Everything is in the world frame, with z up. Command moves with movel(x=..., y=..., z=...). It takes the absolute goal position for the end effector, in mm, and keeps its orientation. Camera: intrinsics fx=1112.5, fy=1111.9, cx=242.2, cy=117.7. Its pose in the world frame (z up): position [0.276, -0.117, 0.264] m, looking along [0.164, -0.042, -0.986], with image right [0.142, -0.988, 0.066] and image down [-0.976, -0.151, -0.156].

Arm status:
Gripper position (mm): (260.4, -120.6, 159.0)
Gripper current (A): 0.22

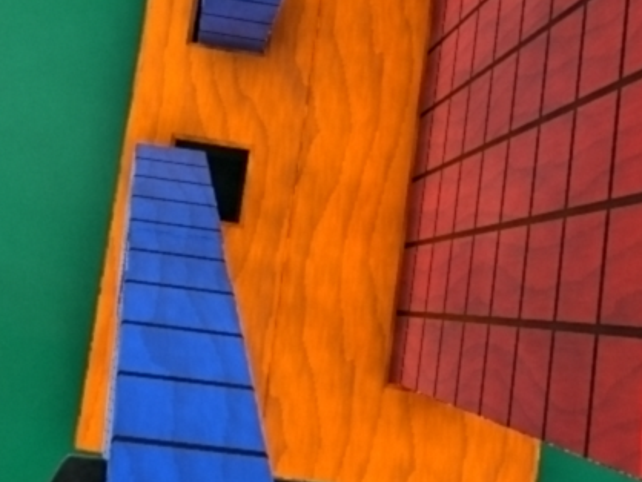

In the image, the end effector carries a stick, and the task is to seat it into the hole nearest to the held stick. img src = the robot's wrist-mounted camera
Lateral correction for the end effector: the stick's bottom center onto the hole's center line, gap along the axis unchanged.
movel(x=262.1, y=-128.9, z=159.0)
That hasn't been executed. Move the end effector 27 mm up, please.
movel(x=260.4, y=-120.6, z=186.0)
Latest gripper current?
0.22 A
